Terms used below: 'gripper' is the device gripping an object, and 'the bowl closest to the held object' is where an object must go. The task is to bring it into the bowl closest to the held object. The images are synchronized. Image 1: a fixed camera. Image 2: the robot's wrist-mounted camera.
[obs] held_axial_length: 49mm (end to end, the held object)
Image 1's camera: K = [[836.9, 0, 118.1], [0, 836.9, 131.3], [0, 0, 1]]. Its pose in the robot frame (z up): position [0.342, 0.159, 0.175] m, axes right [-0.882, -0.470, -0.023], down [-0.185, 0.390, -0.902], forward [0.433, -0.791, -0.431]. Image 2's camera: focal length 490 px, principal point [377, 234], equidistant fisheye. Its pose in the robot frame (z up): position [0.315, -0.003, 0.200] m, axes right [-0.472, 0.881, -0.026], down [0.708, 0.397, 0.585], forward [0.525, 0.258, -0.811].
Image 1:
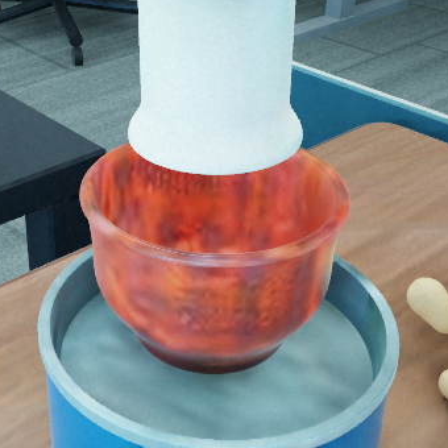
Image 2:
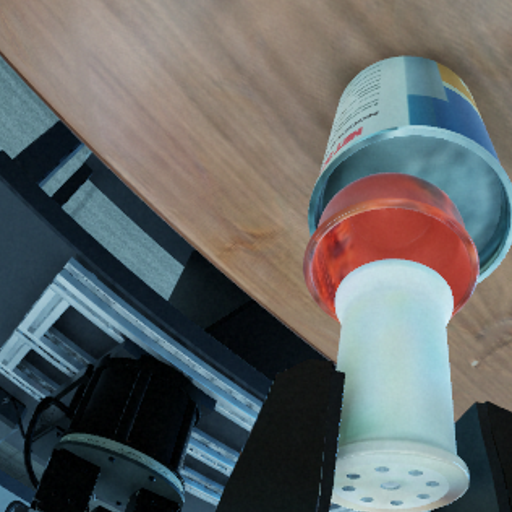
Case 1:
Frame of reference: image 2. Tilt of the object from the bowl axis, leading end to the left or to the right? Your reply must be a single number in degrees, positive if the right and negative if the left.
1
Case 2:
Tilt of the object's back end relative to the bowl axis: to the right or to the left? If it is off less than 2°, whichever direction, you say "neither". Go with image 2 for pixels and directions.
neither
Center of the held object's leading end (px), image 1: [214, 135]
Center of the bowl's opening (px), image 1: [212, 184]
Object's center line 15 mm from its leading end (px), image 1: [215, 52]
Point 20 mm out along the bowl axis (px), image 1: [216, 79]
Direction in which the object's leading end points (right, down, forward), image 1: [0.04, 0.91, 0.42]
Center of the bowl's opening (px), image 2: [391, 277]
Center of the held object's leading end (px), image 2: [394, 303]
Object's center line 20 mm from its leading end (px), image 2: [392, 367]
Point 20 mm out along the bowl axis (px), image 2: [390, 333]
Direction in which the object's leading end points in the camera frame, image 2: [0.04, -0.60, 0.80]
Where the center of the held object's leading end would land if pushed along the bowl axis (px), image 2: [394, 277]
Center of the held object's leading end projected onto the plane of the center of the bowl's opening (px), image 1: [212, 186]
